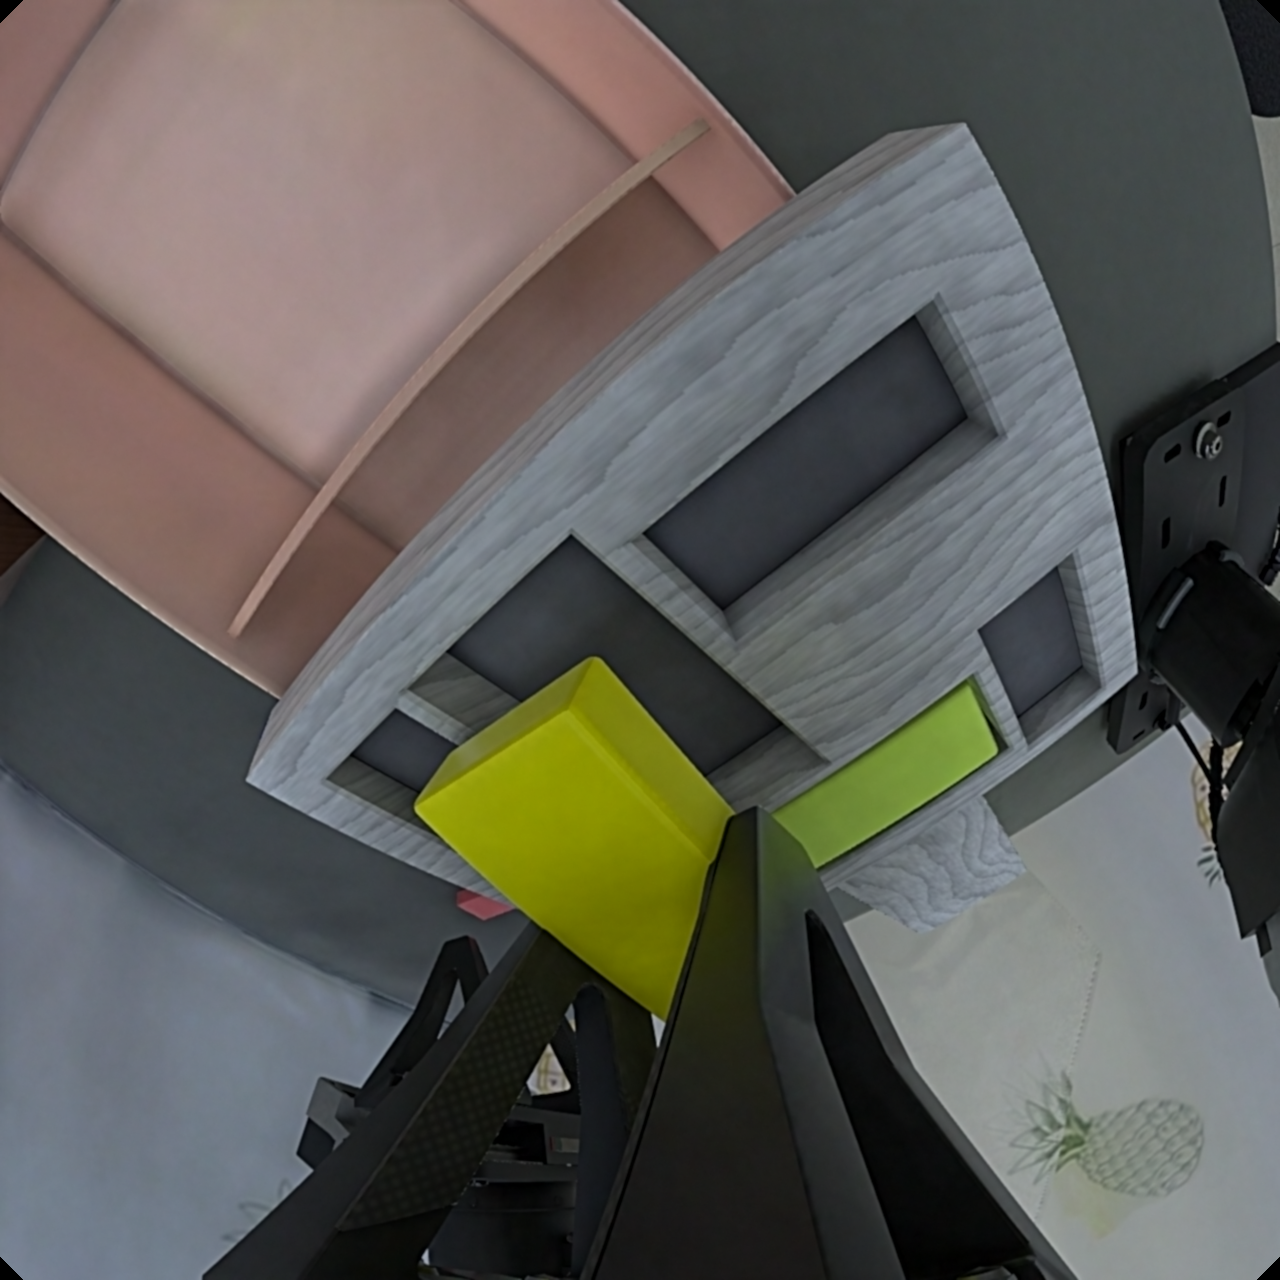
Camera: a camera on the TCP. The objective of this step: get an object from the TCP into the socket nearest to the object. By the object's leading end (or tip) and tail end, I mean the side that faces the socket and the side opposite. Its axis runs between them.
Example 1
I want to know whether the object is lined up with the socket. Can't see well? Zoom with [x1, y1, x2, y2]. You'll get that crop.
[410, 430, 1040, 1060]
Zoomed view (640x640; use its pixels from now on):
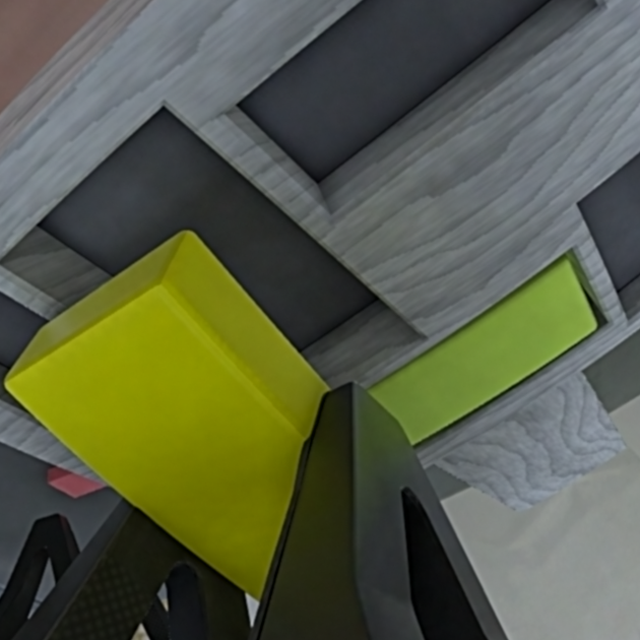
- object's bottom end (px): x=249, y=428
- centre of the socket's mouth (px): x=236, y=311
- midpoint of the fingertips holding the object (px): x=268, y=452
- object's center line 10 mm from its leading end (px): x=237, y=481
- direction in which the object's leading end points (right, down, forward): [0.17, -0.42, 0.89]
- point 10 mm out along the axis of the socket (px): x=248, y=365
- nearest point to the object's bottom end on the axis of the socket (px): x=253, y=387
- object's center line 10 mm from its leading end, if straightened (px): x=262, y=490
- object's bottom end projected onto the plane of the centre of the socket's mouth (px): x=234, y=355
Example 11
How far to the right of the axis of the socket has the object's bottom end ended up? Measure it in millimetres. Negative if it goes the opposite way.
-1.6
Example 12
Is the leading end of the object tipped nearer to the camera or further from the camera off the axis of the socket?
further
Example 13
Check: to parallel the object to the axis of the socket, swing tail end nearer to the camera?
no
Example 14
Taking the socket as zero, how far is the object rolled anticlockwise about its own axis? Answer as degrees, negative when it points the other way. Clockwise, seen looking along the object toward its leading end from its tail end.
-2
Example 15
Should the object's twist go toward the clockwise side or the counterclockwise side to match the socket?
counterclockwise
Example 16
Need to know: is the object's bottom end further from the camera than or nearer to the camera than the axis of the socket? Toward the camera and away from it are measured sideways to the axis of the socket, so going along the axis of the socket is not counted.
further
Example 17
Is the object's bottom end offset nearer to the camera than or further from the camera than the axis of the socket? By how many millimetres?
further, 9.7 mm
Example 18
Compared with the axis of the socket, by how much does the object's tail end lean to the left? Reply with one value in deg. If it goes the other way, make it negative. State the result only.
17
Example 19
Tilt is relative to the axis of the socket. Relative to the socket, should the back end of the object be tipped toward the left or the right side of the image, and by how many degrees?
Toward the right side, 17 degrees
